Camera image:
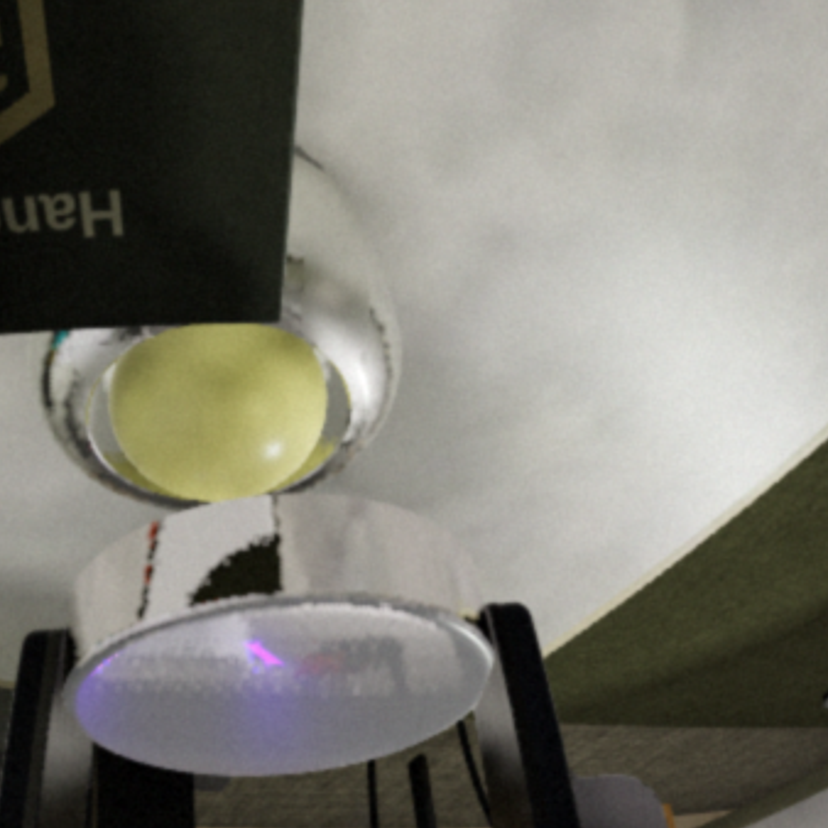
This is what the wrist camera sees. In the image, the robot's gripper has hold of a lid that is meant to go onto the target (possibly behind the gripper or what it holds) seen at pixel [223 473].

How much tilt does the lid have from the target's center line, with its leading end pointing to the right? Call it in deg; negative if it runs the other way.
0.6
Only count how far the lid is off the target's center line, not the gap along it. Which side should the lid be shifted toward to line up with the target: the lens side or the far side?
the far side
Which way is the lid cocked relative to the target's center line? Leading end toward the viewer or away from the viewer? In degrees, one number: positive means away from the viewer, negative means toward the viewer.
0.3
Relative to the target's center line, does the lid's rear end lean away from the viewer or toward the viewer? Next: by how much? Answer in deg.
0.3° toward
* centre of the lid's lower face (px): [274, 621]
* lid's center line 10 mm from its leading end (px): [279, 679]
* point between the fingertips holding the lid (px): [277, 624]
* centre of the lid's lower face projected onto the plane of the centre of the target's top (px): [258, 461]
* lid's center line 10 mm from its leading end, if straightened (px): [280, 679]
